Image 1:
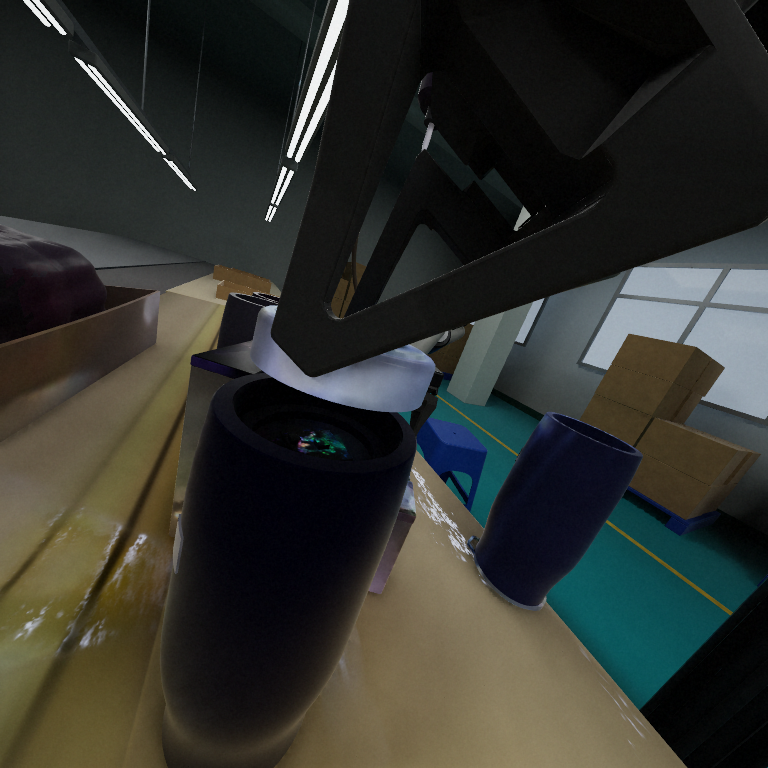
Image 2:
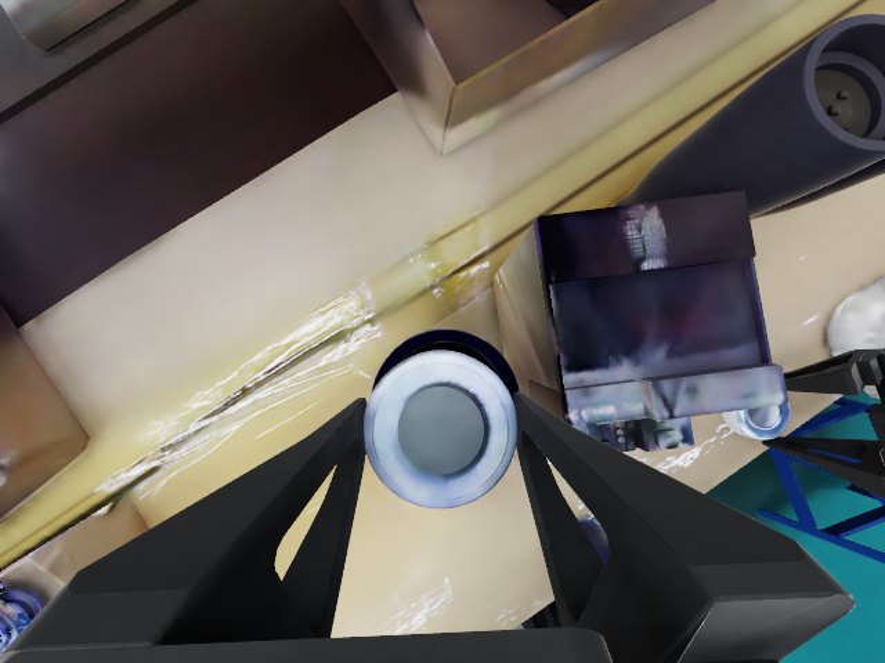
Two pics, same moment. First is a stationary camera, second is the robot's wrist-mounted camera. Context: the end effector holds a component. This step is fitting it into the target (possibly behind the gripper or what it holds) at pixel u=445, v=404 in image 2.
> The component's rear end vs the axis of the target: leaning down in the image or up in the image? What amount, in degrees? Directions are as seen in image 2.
0°
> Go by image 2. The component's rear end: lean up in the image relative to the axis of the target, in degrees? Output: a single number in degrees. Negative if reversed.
0
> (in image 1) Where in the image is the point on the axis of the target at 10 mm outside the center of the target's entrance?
(332, 386)
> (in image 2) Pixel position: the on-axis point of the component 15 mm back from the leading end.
(440, 430)
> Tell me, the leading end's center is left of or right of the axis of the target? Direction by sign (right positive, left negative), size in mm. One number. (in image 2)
-2.3
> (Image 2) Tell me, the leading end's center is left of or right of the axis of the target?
left
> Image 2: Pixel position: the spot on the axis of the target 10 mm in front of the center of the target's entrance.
(445, 409)
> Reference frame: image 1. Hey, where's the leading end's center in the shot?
(342, 372)
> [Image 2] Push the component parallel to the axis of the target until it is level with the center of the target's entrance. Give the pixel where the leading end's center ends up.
(440, 410)
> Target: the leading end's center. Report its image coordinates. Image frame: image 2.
(440, 419)
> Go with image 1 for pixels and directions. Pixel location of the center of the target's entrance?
(325, 410)
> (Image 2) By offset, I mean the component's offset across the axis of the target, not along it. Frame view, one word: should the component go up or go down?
up
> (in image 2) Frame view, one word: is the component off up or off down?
down
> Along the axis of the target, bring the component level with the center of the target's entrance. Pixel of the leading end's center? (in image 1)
(330, 414)
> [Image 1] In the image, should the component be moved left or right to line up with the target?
Left
